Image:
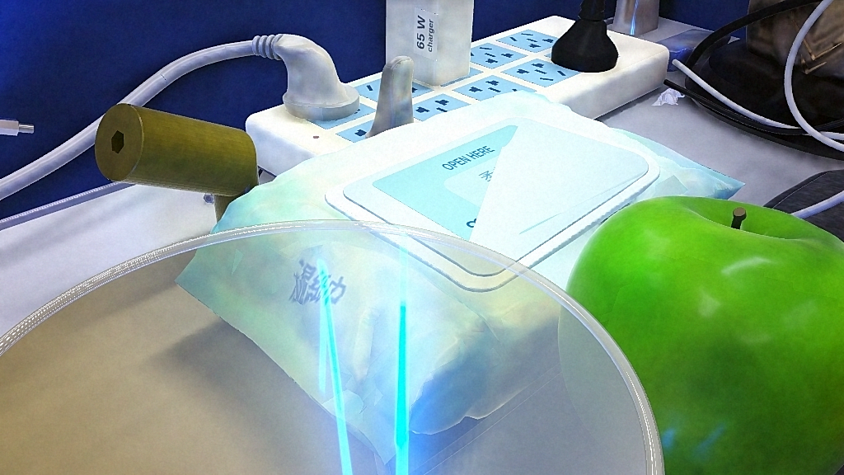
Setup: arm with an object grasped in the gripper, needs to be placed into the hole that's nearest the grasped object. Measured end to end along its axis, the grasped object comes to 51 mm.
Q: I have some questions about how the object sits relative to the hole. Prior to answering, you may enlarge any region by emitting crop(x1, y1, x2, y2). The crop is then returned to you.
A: crop(0, 70, 180, 250)
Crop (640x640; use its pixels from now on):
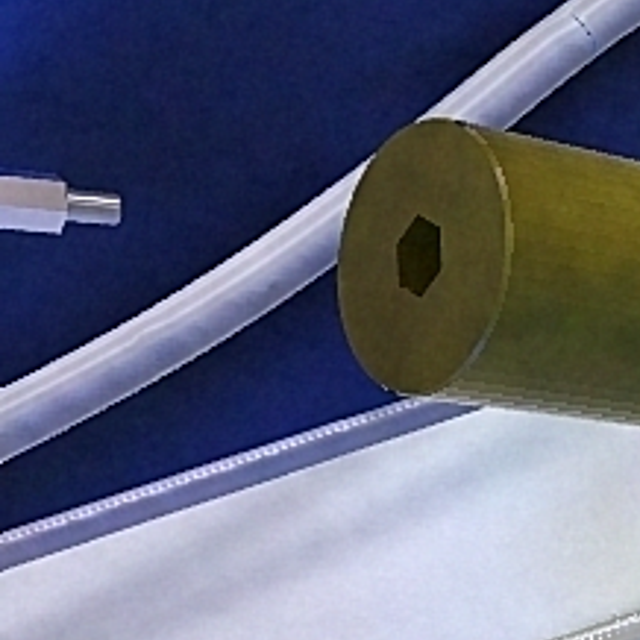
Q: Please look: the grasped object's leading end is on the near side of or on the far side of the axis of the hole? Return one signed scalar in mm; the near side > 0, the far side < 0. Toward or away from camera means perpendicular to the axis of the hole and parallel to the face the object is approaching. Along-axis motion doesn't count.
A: 5
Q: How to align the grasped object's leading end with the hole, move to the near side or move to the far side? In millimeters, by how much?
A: Far side, 5 mm
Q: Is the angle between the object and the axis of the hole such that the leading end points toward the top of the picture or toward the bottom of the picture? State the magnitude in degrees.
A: Up, 4.8°
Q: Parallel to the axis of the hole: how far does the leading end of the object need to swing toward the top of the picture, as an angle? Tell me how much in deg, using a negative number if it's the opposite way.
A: -4.8
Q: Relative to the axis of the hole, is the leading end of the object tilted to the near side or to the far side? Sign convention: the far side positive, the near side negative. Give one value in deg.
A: -9.7
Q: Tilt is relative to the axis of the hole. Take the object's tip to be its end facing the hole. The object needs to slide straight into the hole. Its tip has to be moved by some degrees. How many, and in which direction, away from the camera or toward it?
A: 9.7 degrees, away from the camera.
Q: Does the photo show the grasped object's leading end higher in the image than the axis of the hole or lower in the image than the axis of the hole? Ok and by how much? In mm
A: Lower, 1 mm
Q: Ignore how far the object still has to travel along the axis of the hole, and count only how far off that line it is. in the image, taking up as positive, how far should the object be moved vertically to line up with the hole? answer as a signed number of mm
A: +1 mm
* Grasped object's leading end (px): (117, 209)
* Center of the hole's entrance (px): (419, 256)
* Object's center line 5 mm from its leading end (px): (59, 203)
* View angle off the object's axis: 71.3°
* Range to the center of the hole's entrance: 30.7 cm
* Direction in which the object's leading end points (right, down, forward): [0.70, 0.00, 0.72]
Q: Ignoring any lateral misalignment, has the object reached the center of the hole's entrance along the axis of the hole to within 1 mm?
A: No
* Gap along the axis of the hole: 34 mm
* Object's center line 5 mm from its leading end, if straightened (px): (63, 199)
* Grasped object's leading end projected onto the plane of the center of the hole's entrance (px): (444, 266)
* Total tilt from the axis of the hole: 10.8°
